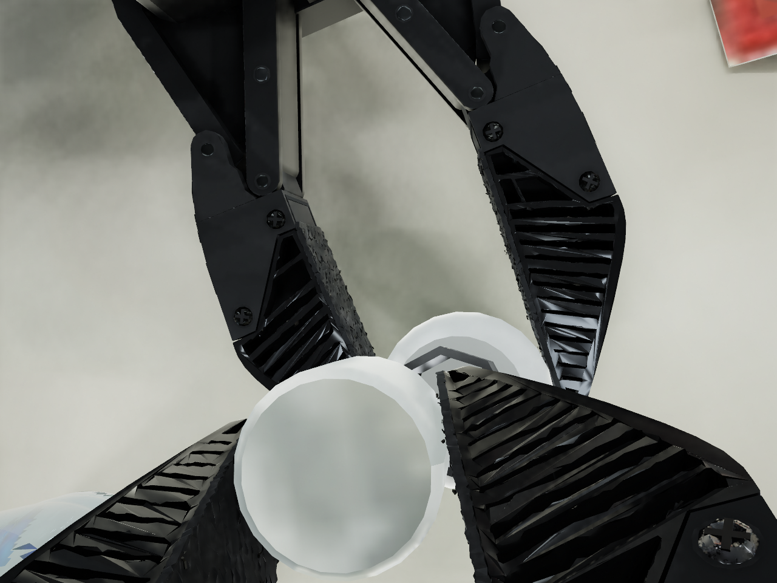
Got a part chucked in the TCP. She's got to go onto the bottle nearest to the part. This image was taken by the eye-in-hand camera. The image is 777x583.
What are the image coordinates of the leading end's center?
[366, 440]
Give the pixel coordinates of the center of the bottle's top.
[445, 410]
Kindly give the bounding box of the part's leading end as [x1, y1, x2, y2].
[283, 356, 450, 526]
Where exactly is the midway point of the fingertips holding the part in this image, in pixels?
[360, 412]
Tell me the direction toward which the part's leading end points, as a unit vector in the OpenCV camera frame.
[0.12, 0.04, 0.99]
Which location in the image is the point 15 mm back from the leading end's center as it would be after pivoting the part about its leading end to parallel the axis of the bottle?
[344, 451]
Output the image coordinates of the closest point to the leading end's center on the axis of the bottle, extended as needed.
[439, 413]
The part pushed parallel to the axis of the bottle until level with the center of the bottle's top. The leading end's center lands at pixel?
[376, 436]
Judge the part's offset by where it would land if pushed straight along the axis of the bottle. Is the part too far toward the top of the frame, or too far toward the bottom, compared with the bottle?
Too far toward the bottom
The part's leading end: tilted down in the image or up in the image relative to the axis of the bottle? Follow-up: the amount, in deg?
3.7° up
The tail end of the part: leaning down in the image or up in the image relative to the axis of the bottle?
down
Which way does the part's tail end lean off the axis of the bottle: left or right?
right
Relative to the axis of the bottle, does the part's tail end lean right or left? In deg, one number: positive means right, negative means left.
+3.4
